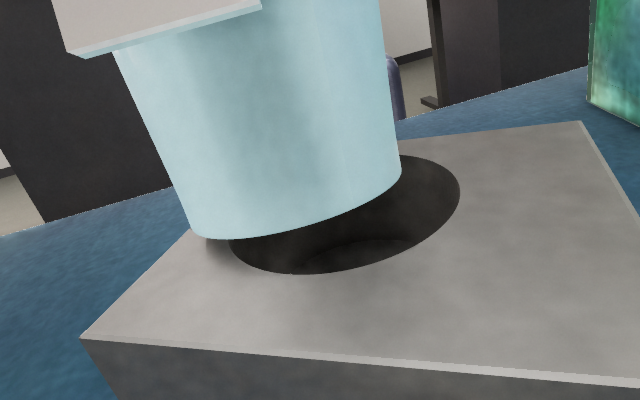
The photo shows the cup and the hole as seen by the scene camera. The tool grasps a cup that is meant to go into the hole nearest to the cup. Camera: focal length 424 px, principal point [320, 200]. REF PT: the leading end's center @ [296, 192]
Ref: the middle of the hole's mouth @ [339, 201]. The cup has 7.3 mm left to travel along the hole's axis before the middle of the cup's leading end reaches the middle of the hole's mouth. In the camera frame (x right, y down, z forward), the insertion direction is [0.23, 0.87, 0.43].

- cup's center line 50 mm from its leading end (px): [248, 26]
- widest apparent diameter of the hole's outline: 237 px
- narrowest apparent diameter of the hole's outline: 109 px
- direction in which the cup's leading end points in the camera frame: [0.25, 0.92, 0.29]
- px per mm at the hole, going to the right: 3.1
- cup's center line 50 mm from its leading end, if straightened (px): [247, 24]
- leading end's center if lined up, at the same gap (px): [334, 181]
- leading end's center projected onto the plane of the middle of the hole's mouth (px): [301, 212]

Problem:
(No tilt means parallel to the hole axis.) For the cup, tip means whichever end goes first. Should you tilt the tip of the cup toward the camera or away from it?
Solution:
away
